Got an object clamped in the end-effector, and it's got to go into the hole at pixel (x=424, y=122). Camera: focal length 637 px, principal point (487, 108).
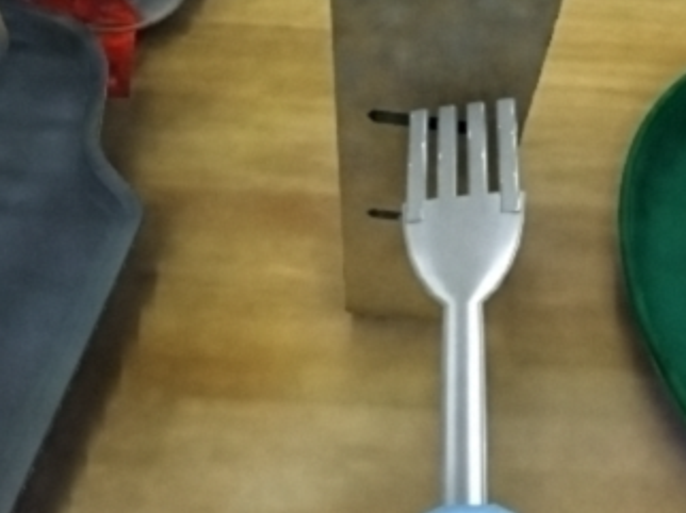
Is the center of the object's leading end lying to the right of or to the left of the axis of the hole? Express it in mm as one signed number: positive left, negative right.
-6.0

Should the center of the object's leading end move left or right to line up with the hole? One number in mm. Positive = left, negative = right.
6.0

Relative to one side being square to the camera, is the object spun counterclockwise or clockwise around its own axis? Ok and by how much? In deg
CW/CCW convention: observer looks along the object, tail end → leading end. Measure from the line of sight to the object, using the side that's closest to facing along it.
Counterclockwise, 13°
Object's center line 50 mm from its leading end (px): (465, 450)

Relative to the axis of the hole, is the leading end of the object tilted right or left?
Left

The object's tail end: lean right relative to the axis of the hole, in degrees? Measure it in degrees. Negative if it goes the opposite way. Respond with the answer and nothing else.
6

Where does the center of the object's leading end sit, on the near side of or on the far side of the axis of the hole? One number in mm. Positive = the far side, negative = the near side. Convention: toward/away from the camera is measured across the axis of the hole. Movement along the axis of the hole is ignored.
-10.4

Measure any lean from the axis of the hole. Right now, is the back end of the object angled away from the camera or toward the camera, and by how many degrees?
Away from the camera, 9 degrees

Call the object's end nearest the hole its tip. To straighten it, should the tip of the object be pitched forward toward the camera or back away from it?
The tip should be pitched back away from the camera.
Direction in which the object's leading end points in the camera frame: [-0.03, -0.86, 0.52]
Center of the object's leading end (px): (462, 104)
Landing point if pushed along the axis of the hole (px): (463, 87)
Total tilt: 11°
